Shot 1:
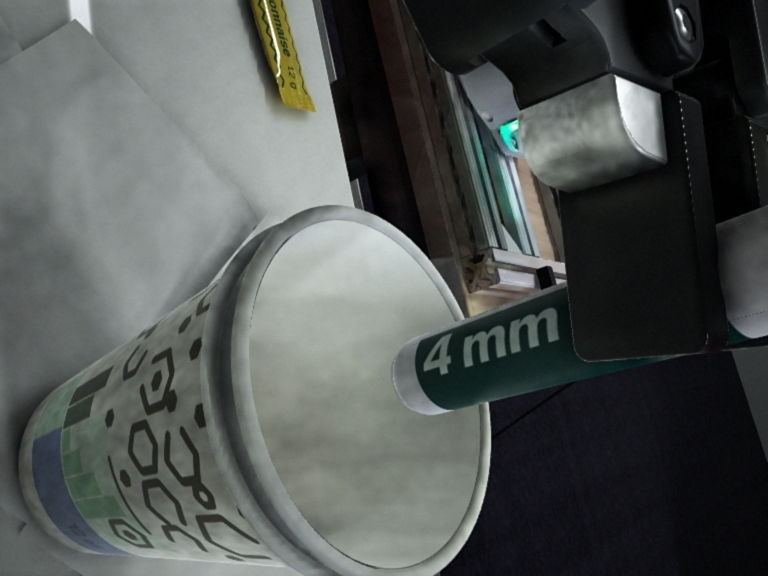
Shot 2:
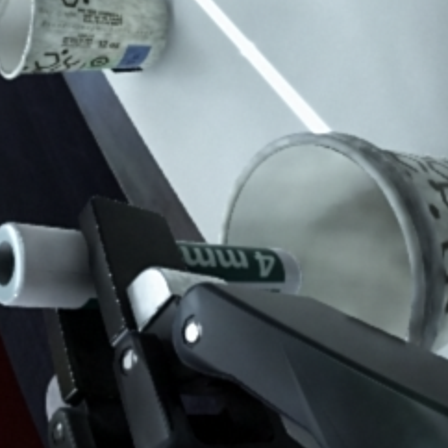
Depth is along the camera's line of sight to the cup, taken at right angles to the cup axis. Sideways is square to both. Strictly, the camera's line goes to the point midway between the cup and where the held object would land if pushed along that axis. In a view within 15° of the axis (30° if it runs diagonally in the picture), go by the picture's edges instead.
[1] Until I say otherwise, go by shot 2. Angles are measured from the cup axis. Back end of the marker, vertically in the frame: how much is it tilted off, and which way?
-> 7°, up
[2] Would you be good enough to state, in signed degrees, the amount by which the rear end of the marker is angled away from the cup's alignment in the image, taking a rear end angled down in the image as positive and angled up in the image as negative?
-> -7°
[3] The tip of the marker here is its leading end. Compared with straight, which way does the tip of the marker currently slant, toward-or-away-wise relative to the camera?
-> Away from the camera
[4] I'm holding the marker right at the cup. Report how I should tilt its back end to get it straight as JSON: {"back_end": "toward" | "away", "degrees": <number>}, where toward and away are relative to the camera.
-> {"back_end": "away", "degrees": 10}
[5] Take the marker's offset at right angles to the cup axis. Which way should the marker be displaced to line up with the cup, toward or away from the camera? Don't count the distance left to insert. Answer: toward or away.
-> toward
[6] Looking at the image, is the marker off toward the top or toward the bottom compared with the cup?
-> It's off toward the top of the image.
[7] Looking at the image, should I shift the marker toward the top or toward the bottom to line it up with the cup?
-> Shift it toward the bottom of the image.
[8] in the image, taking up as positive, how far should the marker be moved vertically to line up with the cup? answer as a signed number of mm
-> -0.6 mm
